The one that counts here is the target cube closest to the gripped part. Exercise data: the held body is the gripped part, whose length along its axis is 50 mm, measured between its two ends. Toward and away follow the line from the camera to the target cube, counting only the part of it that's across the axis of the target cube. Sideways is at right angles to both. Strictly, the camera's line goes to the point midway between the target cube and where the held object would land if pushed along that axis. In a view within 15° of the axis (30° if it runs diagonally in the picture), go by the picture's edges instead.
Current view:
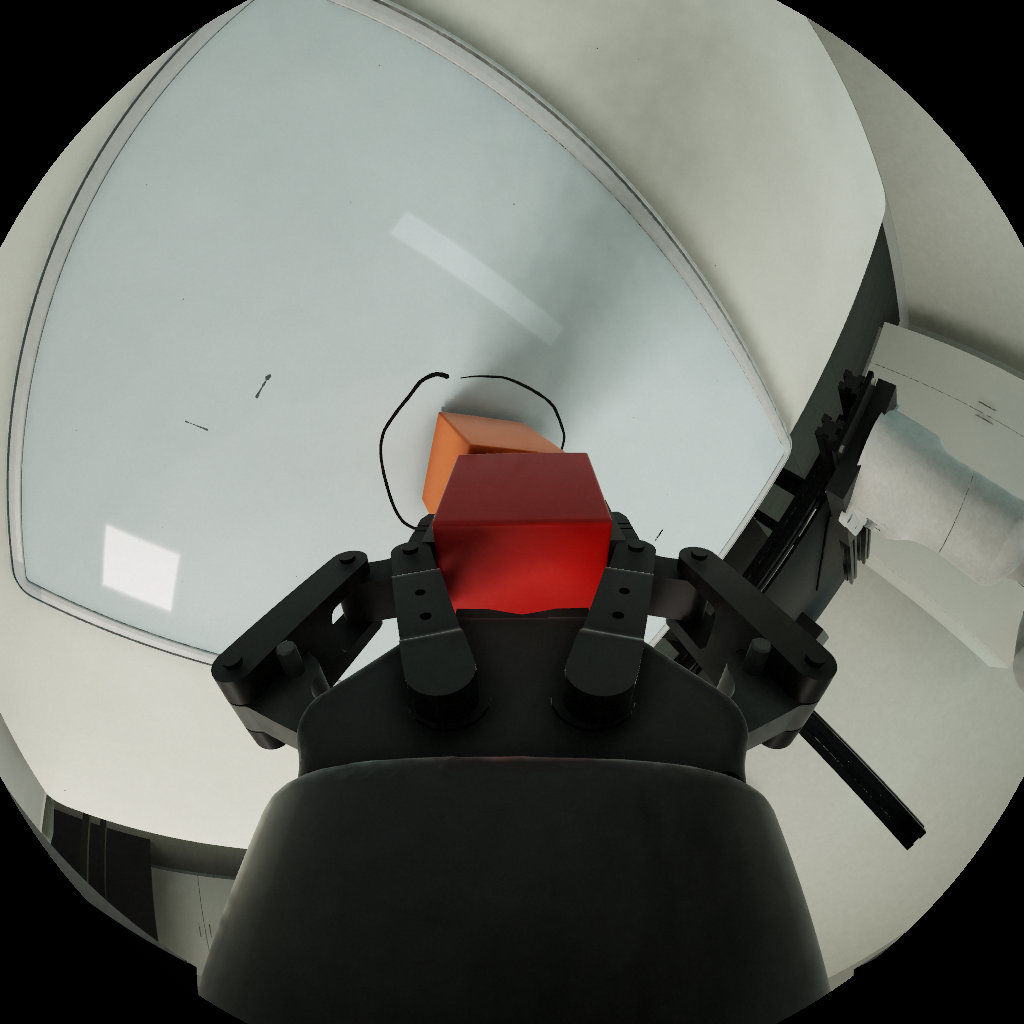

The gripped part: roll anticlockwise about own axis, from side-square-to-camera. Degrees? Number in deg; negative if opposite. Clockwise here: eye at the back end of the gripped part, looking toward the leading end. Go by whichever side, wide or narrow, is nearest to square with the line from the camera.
+1

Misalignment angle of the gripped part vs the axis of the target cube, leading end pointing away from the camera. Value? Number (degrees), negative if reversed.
+16

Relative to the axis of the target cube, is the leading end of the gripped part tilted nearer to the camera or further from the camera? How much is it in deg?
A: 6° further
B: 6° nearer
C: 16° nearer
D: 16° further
D

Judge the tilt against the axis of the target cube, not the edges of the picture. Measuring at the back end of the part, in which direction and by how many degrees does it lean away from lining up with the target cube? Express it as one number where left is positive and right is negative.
+20°

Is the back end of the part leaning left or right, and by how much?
Left, 20°

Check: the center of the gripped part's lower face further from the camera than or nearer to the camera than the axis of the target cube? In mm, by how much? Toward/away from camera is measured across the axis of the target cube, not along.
3.6 mm nearer

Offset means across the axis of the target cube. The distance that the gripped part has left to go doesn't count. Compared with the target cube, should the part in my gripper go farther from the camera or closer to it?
It should go farther from the camera.

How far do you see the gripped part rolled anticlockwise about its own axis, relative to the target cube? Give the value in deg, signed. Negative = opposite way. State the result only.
+17

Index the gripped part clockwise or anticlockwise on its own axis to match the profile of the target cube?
clockwise
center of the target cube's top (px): (510, 504)
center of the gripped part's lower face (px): (523, 508)
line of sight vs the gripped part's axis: 30°
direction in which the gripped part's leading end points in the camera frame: [0.03, -0.51, 0.86]
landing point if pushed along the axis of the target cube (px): (510, 494)
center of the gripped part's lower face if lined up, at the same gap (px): (523, 518)
